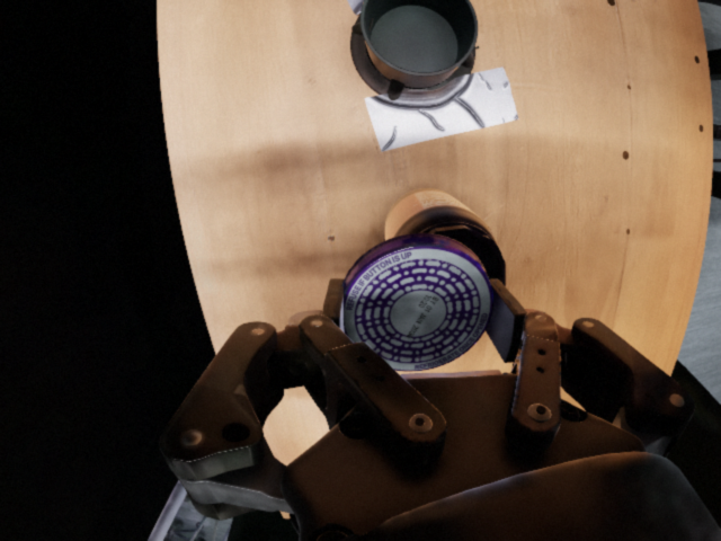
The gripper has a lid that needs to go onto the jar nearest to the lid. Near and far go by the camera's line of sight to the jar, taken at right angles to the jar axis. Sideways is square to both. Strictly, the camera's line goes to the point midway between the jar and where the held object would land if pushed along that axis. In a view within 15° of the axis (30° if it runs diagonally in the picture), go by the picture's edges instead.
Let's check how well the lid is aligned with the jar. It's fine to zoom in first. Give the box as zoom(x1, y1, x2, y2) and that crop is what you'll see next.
zoom(240, 140, 590, 490)
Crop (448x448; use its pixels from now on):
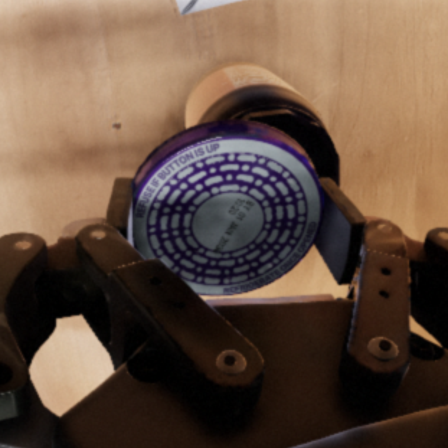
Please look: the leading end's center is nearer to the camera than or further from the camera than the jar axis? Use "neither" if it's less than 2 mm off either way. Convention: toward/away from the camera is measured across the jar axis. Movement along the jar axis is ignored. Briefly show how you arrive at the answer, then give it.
Leading end at [224, 209], jar at [274, 182]
Gap along the axis ≈ 34.8 mm
Pushed straight on, it lands at [217, 173]
Its miss has a component of 28.9 px nearer to the camera
Scale that way ≈ 2.22 px/mm
Offset = 28.9 / 2.22 = 13.0 mm
So: nearer
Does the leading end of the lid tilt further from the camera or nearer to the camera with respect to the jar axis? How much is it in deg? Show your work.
If it were straight, the lid would be seen about 26° from end-on
It's seen about 35° from end-on
Its rear end leans 35 - 26 = 9° further from the camera, so its leading end points nearer to the camera
So: 9° nearer
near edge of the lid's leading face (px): [189, 126]
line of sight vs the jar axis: 25°
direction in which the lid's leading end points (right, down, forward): [-0.01, -0.48, 0.88]
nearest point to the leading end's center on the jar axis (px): [293, 219]
